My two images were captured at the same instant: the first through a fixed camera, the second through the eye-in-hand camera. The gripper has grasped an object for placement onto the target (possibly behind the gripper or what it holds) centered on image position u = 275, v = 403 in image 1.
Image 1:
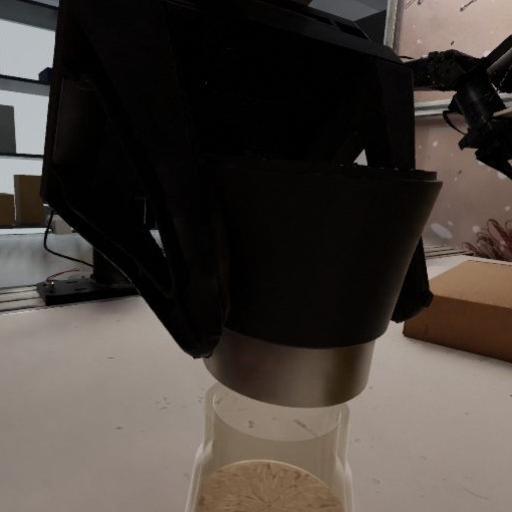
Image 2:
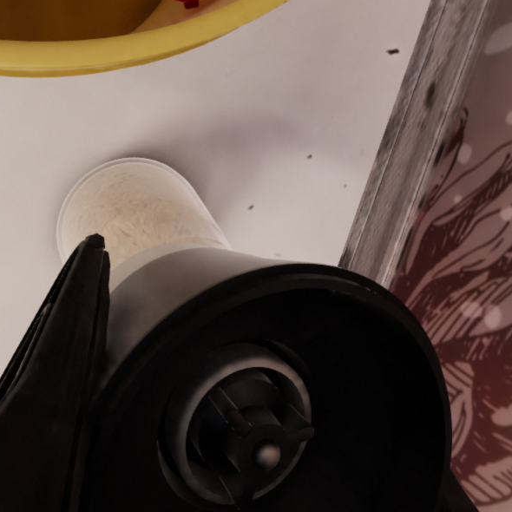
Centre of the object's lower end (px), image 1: (283, 360)
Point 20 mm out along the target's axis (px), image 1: (280, 334)
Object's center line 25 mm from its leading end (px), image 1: (293, 277)
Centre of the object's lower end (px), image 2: (173, 336)
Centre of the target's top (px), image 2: (187, 309)
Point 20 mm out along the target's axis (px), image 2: (212, 344)
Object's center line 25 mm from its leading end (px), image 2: (210, 384)
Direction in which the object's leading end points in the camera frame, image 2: [-0.34, -0.06, 0.94]
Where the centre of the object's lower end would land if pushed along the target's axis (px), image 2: (164, 319)
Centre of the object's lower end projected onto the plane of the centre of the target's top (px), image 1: (281, 392)
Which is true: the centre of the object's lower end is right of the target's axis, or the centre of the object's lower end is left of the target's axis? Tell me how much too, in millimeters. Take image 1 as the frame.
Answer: Right, 1.3 mm
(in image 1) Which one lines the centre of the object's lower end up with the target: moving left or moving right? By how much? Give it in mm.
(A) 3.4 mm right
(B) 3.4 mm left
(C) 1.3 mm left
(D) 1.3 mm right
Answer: C
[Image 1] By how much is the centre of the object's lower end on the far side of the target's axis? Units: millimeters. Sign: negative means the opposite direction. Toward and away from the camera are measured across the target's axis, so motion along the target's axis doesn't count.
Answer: +6.7
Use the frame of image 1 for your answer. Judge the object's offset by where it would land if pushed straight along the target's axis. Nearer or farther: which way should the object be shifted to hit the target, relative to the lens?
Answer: Nearer
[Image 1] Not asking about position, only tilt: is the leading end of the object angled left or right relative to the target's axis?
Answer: Left
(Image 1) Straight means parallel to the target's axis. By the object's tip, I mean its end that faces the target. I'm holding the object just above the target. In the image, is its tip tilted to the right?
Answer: No
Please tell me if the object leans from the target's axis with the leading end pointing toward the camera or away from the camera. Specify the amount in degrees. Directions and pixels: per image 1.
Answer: Away, 4°
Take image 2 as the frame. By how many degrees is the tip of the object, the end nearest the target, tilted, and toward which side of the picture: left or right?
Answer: 2° to the left
